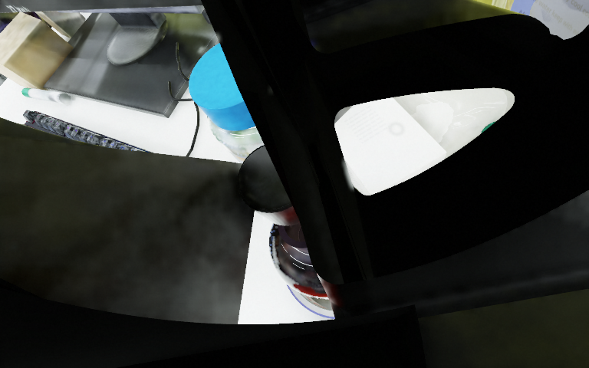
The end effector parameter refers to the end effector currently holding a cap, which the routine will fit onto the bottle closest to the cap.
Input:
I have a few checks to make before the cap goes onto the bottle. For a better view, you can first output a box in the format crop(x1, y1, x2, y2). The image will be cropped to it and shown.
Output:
crop(230, 130, 370, 270)
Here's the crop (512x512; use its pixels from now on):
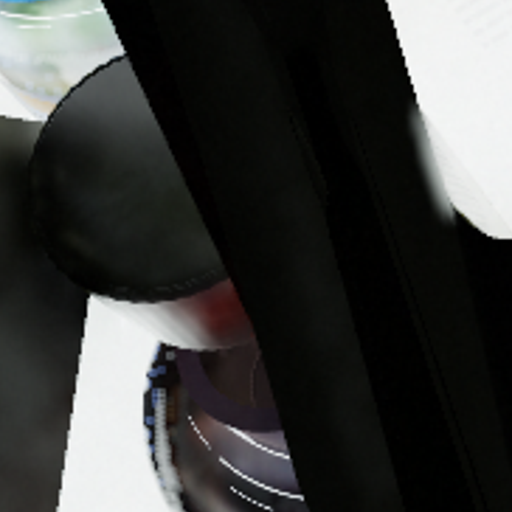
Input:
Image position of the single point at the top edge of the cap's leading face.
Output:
[214, 120]
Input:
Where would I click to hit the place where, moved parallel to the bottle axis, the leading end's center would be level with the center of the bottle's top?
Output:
[241, 263]
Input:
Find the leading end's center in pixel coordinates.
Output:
[215, 231]
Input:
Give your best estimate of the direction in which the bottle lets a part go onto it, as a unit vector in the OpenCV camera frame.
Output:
[0.28, 0.39, 0.88]
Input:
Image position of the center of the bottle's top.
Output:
[266, 335]
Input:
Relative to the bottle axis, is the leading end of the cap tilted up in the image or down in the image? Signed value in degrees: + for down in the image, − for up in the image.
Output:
-3
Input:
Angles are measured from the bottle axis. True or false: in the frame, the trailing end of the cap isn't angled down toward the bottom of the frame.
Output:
False
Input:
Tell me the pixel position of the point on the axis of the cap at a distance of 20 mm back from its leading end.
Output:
[157, 161]
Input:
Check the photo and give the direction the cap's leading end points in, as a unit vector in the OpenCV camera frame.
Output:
[0.24, 0.35, 0.90]
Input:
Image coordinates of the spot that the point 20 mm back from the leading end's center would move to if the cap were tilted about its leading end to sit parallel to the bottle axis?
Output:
[149, 153]
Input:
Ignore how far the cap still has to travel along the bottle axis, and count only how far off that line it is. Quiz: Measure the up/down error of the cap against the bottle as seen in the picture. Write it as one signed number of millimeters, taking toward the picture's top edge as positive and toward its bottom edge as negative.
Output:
+9 mm
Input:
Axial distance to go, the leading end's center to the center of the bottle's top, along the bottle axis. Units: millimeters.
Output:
10 mm
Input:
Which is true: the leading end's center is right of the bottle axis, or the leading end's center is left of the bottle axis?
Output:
left
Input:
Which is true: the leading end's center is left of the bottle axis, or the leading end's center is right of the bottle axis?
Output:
left
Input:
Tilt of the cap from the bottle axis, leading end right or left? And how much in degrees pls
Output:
left, 2°
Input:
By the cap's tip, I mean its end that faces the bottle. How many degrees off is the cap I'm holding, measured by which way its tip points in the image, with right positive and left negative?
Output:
-2°
